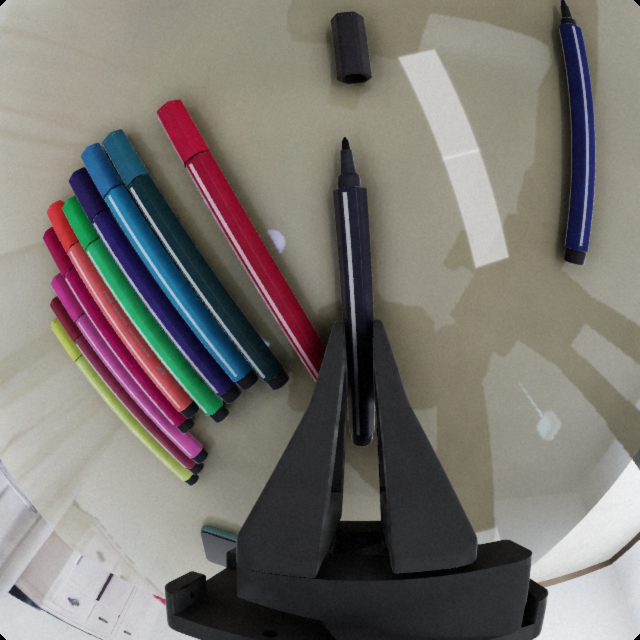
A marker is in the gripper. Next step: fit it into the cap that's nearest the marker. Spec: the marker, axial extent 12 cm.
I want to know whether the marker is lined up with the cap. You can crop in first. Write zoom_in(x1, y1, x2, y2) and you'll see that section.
zoom_in(200, 30, 420, 250)
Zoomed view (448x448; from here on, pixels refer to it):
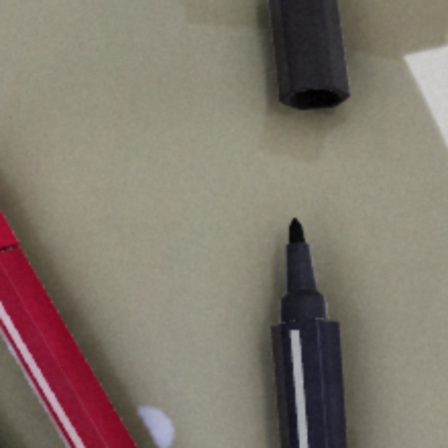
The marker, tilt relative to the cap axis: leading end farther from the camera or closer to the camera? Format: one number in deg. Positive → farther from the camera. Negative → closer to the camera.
1
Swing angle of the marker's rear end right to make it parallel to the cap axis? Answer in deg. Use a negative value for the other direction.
-1
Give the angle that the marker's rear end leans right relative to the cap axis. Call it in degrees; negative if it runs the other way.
1
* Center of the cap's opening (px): (314, 99)
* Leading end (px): (294, 217)
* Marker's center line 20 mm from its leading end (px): (305, 337)
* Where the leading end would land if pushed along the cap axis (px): (283, 100)
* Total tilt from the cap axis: 2 deg
